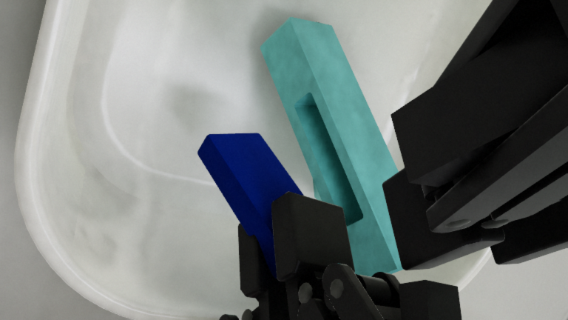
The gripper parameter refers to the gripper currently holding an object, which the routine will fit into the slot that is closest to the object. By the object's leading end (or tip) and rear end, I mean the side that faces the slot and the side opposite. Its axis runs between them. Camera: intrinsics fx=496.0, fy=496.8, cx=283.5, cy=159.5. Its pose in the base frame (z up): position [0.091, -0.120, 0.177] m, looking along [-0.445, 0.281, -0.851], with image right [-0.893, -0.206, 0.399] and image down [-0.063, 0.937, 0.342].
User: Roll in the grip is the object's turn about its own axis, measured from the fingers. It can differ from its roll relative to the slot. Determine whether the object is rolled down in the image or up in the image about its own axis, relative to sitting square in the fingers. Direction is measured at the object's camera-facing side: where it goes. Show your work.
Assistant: Across its leading end, its midline runs from (253, 140) to (334, 255)
Square in the fingers, that would run from (264, 128) to (320, 265)
So it's rolled about 16° up in the image
Answer: Up
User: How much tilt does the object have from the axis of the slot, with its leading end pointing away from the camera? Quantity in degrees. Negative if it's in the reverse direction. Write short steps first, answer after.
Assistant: If it were straight, the object would be seen about 44° from end-on
It's seen about 44° from end-on
Its rear end leans 44 - 44 = 0°
Answer: 0
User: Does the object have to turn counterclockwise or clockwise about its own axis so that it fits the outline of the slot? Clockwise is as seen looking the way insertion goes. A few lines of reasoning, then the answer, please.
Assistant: Across its leading end, its midline runs from (253, 140) to (334, 255)
Matched to the slot, that would run from (265, 127) to (319, 266)
So it's rolled about 17° counterclockwise
Answer: Clockwise
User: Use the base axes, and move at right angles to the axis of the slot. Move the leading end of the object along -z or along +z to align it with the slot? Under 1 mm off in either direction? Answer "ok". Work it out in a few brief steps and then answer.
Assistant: Move down in the image ≈ -9.3 mm, along [-0.16, 0.89, 0.42]
Move farther from the camera ≈ 0.5 mm, along [0.31, 0.45, -0.84]
z: -9.3 × 0.42 + 0.5 × -0.84 = -4.3 mm
Answer: -z
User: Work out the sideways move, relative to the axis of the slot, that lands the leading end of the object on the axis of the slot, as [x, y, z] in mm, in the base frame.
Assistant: [1.6, -8.0, -4.3]
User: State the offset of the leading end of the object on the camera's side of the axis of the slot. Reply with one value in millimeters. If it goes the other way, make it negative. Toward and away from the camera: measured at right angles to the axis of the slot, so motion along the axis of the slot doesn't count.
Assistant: 0.5
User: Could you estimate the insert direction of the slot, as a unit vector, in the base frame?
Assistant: [-0.94, 0.00, -0.35]
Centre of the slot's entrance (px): (327, 158)
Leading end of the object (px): (291, 194)
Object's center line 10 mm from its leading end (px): (265, 198)
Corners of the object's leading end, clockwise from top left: (259, 131), (342, 246), (326, 263), (247, 149)
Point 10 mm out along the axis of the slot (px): (305, 160)
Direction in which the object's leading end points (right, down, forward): [0.69, -0.06, 0.72]
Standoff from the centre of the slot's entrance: 18.4 mm
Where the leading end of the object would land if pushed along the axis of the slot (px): (332, 187)
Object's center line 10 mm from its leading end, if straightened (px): (265, 198)
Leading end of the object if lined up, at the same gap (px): (285, 161)
